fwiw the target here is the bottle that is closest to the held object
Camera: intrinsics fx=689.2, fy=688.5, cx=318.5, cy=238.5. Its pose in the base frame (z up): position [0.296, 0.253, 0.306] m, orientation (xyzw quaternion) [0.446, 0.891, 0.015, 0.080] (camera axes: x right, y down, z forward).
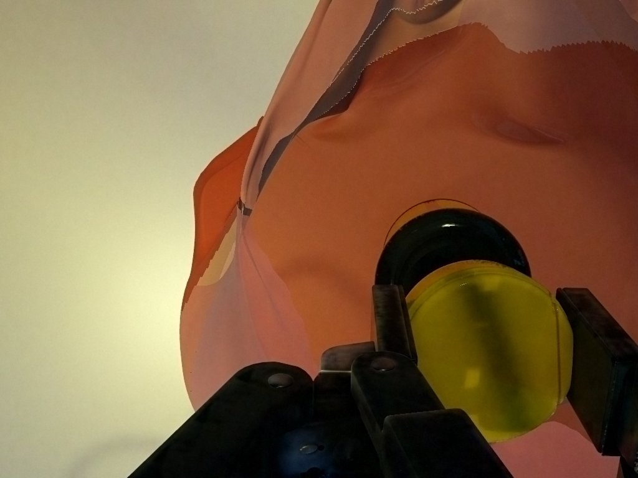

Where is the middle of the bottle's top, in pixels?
[458, 301]
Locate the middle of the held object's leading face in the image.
[473, 339]
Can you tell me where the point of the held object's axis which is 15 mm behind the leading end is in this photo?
[487, 358]
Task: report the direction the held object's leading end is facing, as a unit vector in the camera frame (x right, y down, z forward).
[0.02, -0.14, 0.99]
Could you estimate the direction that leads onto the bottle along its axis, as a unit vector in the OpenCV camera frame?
[0.13, -0.10, 0.99]
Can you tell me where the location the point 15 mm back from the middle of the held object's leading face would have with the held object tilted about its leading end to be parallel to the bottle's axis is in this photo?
[480, 355]
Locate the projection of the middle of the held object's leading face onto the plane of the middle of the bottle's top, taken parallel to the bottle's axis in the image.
[465, 317]
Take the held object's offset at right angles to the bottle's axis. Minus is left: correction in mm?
-2.1 mm
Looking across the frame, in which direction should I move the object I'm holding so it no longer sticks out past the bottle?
To the left.
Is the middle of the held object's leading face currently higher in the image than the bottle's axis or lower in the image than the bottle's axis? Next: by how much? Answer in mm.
lower, 4.4 mm
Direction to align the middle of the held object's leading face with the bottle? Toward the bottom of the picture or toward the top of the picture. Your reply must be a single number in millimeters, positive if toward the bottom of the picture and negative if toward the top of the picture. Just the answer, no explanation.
-4.4
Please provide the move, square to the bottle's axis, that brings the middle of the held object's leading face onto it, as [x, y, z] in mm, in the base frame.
[-2.3, -4.3, 0.0]
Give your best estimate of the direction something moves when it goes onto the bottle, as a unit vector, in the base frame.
[0.00, 0.00, -1.00]
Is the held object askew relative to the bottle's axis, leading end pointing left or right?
left
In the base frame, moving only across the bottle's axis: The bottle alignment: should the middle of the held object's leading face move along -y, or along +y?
-y
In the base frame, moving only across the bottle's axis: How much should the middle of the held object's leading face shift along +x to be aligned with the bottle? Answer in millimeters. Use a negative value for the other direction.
-2.3
